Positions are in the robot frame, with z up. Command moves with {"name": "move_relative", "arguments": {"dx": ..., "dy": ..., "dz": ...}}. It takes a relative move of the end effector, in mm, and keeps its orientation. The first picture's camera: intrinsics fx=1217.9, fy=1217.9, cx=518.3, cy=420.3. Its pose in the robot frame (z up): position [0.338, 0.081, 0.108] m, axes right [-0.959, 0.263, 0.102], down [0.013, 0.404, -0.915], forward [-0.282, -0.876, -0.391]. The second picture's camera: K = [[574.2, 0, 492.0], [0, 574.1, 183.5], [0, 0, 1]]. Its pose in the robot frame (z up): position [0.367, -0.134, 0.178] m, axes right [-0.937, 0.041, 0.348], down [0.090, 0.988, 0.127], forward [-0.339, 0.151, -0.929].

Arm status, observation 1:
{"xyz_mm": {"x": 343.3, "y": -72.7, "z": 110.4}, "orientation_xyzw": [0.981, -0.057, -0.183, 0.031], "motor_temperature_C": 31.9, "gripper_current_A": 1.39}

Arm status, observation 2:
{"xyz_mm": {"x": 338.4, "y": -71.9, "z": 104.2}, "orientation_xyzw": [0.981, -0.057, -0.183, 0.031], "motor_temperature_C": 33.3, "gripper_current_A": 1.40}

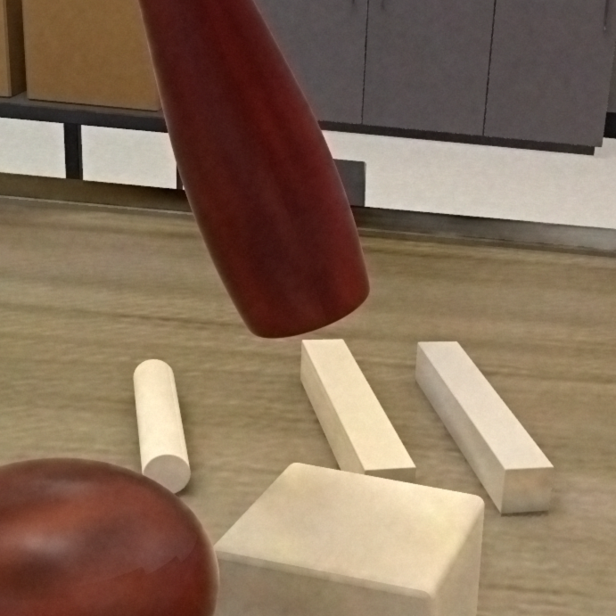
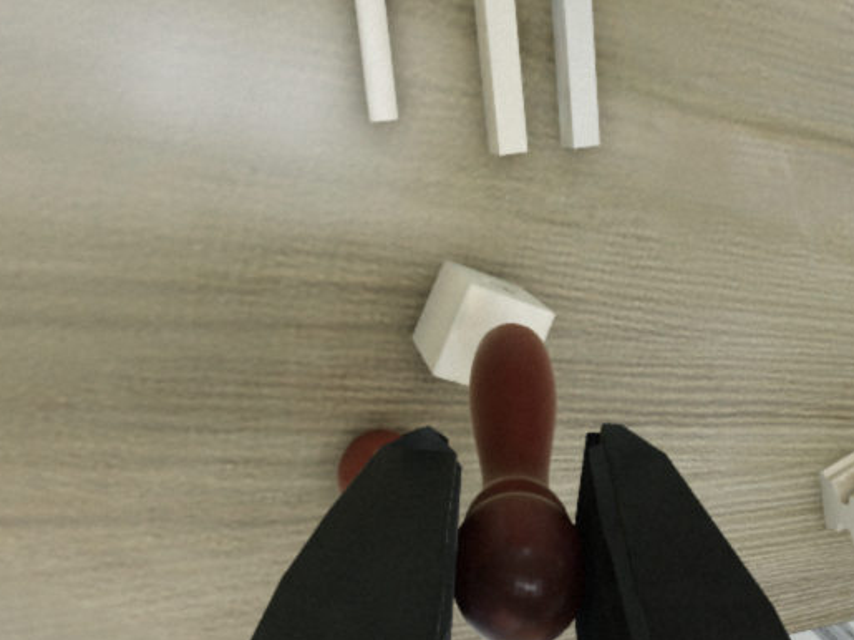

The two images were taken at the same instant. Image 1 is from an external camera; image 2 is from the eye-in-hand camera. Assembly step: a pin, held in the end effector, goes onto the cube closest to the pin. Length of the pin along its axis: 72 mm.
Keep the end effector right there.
{"name": "move_relative", "arguments": {"dx": 0.0, "dy": 0.0, "dz": 0.0}}

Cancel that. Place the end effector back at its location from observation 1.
{"name": "move_relative", "arguments": {"dx": 4.9, "dy": -0.8, "dz": 6.2}}
